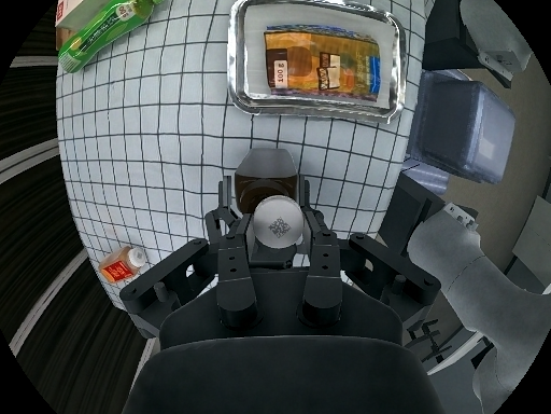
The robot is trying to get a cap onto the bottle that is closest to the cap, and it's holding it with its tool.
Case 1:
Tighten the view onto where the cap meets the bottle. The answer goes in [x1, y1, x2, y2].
[220, 150, 340, 270]
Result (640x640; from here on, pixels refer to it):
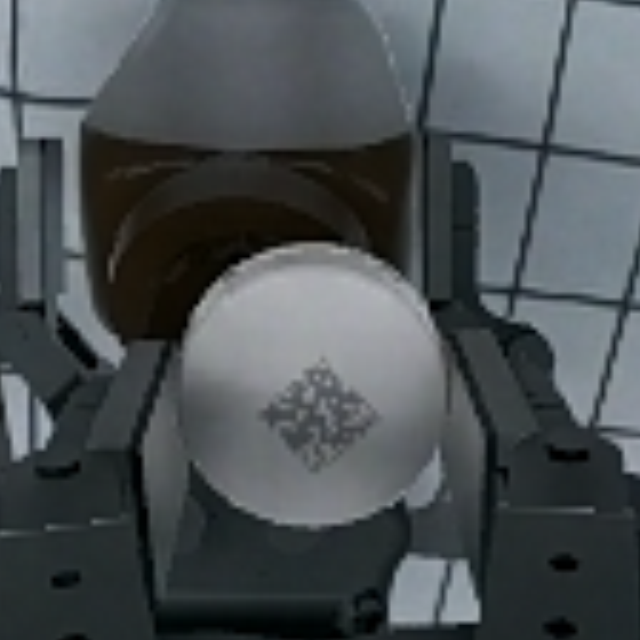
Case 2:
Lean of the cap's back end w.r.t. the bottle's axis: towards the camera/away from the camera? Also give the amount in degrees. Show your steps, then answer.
If it were straight, the cap would be seen about 31° from end-on
It's seen about 18° from end-on
Its back end leans 31 - 18 = 13° towards the camera, so its leading end points away from the camera
Answer: 13° towards
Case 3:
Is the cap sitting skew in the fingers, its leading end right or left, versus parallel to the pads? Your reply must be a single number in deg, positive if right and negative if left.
0
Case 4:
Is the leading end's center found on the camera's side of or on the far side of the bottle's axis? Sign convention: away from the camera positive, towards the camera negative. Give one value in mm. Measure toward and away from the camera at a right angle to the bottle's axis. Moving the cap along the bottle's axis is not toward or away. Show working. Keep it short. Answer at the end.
Leading end at [312, 373], bottle at [241, 344]
Gap along the axis ≈ 9.4 mm
Pushed straight on, it lands at [310, 342]
Its miss has a component of 2.1 px towards the camera
Scale that way ≈ 5.74 px/mm
Offset = 2.1 / 5.74 = 0.4 mm
Answer: -0.4
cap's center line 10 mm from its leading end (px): [312, 396]
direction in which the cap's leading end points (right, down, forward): [0.01, -0.26, 0.97]
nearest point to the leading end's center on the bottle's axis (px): [240, 375]
